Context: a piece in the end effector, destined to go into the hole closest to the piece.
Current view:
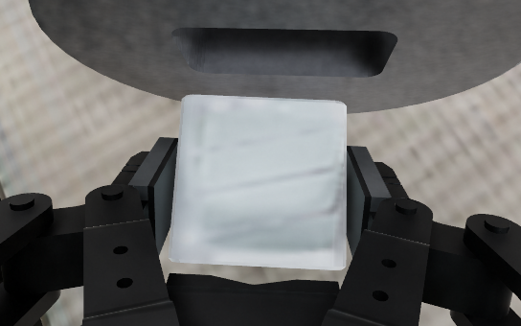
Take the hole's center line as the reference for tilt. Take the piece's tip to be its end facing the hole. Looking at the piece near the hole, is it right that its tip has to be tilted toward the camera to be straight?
No

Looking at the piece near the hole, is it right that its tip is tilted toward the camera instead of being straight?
Yes

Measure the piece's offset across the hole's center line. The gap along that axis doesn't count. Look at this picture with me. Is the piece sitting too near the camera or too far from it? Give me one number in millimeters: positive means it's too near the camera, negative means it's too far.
-31 mm

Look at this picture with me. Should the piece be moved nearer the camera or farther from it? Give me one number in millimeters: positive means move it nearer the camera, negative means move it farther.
+31 mm

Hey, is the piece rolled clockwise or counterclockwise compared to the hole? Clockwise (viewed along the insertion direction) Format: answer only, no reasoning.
clockwise

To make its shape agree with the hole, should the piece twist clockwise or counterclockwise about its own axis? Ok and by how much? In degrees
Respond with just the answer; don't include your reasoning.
4 degrees counterclockwise

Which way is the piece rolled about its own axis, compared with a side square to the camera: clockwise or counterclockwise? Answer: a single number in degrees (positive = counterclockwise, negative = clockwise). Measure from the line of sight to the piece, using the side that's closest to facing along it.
1

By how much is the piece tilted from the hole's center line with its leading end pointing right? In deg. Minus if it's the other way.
0

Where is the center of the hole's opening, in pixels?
[283, 55]

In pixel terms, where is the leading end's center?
[264, 106]

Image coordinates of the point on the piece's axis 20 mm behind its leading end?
[261, 166]

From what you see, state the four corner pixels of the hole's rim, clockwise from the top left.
[165, 26], [402, 31], [379, 77], [193, 72]

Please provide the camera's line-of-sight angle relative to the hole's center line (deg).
68

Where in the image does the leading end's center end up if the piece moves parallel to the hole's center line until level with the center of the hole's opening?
[265, 89]
